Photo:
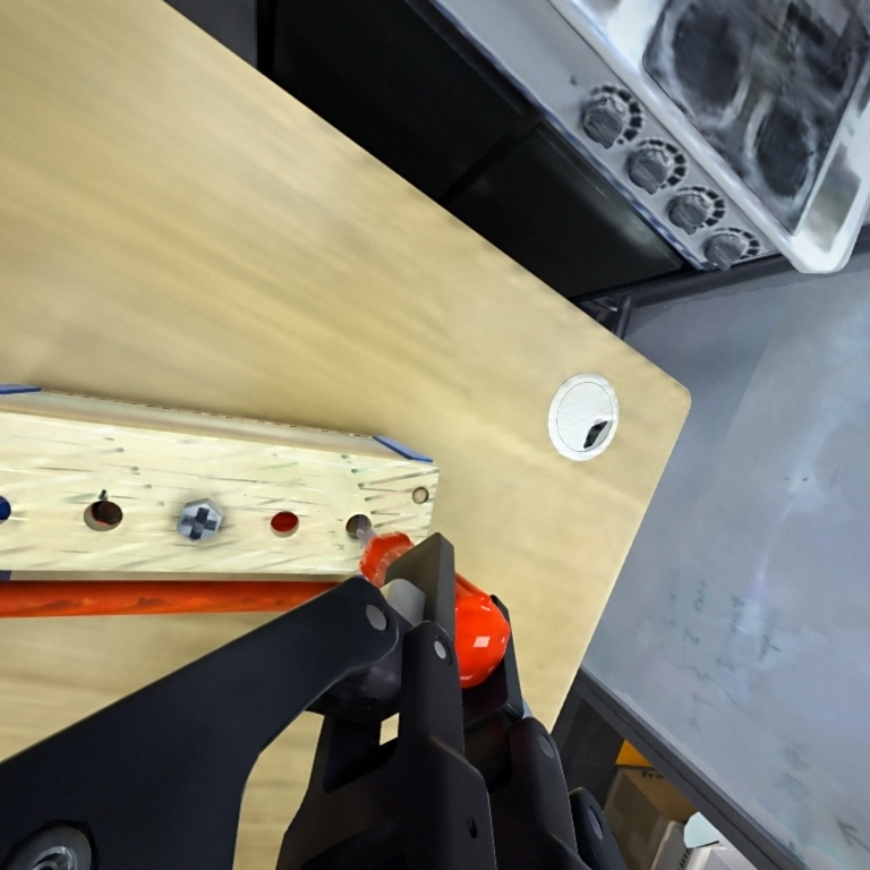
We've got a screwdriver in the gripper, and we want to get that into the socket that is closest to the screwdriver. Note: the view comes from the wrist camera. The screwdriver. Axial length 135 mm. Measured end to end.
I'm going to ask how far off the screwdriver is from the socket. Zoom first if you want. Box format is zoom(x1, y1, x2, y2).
zoom(300, 470, 420, 590)
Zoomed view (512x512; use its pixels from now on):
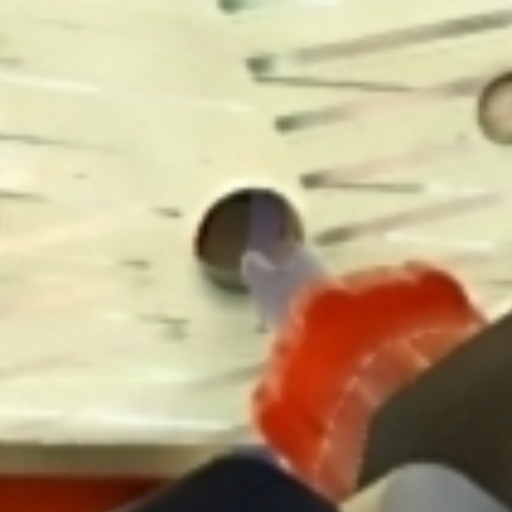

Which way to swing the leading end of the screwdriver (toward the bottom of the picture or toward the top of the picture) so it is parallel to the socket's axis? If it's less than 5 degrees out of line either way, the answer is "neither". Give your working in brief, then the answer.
Leading end at (262, 261)
50 mm back along its center line: (364, 368)
If it were straight, that would be at (368, 431)
The difference has a component of 61.4 px toward the top of the picture
At about 9.26 px/mm, that's 61.4 / 9.26 = 6.6 mm
Its back end leans asin(6.6 / 50) = 8° that way, so its leading end points toward the bottom of the picture
Answer: Up

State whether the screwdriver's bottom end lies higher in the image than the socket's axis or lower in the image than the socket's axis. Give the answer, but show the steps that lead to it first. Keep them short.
Leading end at (262, 261), socket at (249, 240)
Gap along the axis ≈ 14.4 mm
Pushed straight in, it lands at (239, 224)
Its miss has a component of 17.4 px toward the top of the picture
Scale that way ≈ 7.09 px/mm
Offset = 17.4 / 7.09 = 2.5 mm
Answer: Higher
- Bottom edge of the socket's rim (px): (250, 292)
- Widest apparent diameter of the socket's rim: 112 px
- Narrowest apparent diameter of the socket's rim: 100 px
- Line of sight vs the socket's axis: 23 degrees
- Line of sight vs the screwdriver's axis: 17 degrees
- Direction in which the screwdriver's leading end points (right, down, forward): [-0.37, -0.01, 0.93]
